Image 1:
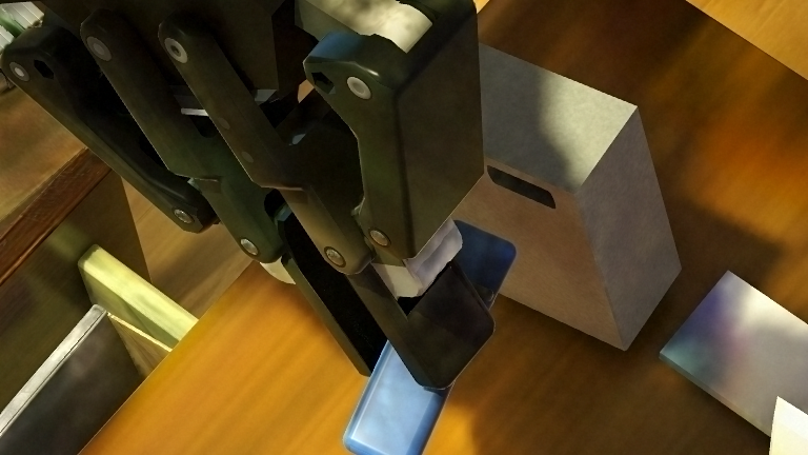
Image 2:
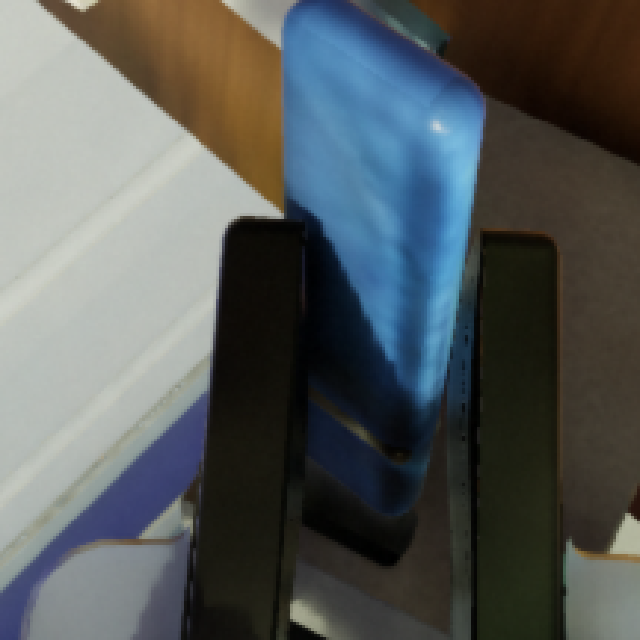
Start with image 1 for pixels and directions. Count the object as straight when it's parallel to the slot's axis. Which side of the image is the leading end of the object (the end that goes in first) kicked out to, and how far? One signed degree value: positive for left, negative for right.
9°

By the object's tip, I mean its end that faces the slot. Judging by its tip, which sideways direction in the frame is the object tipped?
Left

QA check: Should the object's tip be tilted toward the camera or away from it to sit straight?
The tip should be tilted 5° away from the camera.
